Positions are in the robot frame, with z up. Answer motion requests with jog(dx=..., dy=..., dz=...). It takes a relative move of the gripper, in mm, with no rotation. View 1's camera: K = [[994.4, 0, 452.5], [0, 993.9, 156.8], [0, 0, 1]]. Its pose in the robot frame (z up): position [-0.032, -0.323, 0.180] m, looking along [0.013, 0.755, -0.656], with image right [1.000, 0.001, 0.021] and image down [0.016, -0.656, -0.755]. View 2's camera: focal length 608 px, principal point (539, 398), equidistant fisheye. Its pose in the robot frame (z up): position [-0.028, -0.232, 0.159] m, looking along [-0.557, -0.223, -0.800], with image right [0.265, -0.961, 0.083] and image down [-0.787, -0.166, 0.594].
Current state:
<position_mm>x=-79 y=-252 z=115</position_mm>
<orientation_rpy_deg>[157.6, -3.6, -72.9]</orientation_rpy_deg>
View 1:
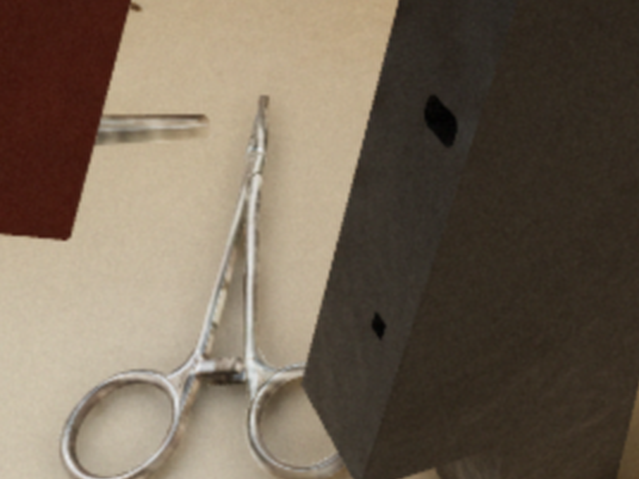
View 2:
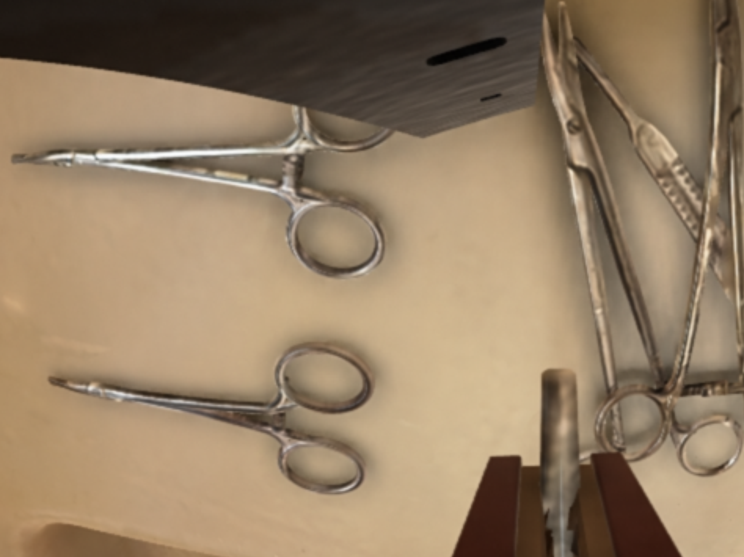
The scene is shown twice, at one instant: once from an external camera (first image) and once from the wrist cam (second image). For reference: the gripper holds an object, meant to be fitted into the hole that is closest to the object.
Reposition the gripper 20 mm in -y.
jog(dx=0, dy=-20, dz=0)
